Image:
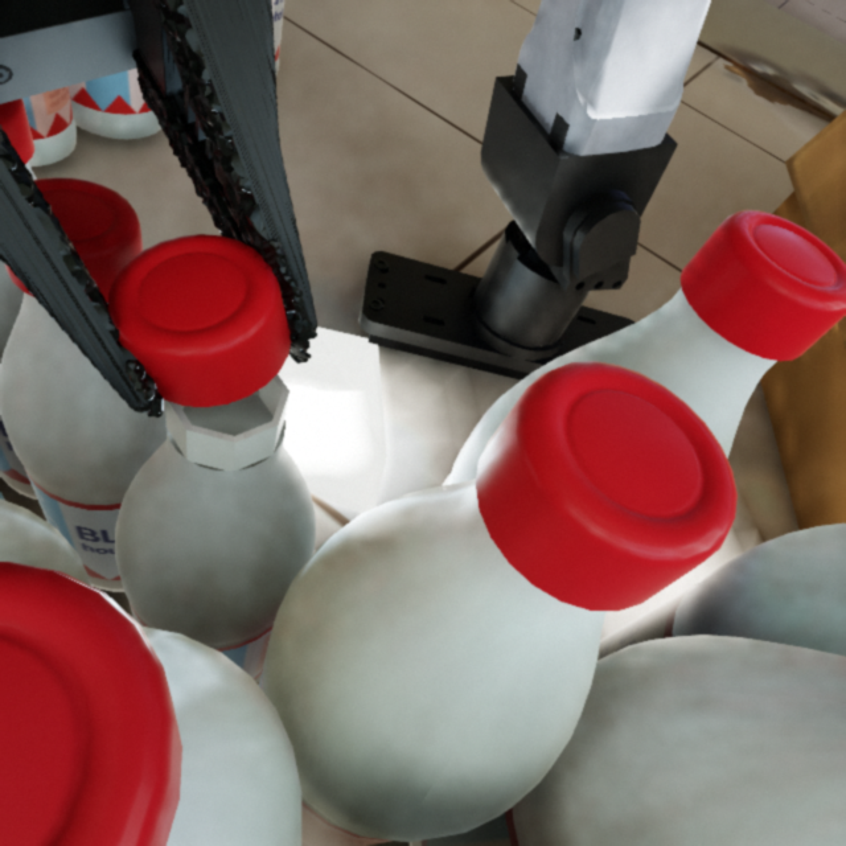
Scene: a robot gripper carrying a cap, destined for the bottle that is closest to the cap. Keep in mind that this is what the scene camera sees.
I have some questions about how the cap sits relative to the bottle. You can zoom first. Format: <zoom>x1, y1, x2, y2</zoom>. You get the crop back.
<zoom>70, 280, 340, 550</zoom>
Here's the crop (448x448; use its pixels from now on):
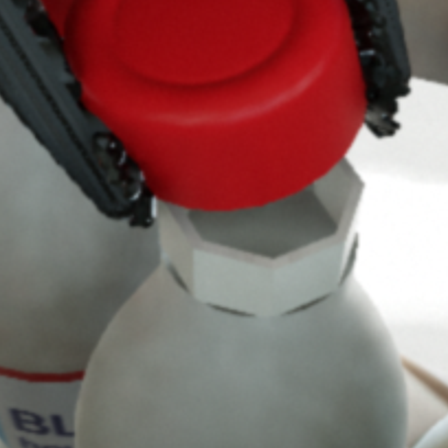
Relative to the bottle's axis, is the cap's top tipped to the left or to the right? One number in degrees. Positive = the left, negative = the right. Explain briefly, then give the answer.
Lower end at (237, 103)
10 mm back along its center line: (214, 43)
If it were straight, that would be at (239, 39)
The difference has a component of 24.8 px to the left
At about 10.06 px/mm, that's 24.8 / 10.06 = 2.5 mm
Its top leans asin(2.5 / 10) = 14° that way, so its lower end points to the right
Answer: 14
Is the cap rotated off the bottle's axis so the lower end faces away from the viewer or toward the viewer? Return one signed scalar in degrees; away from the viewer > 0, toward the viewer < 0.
4
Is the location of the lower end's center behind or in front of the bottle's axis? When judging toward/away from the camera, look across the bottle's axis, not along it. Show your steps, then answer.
Lower end at (237, 103), bottle at (264, 187)
Gap along the axis ≈ 10.8 mm
Pushed straight on, it lands at (236, 162)
Its miss has a component of 22.4 px away from the viewer
Scale that way ≈ 6.38 px/mm
Offset = 22.4 / 6.38 = 3.5 mm
Answer: behind
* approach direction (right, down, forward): [-0.29, 0.58, 0.76]
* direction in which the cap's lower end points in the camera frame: [-0.05, 0.52, 0.85]
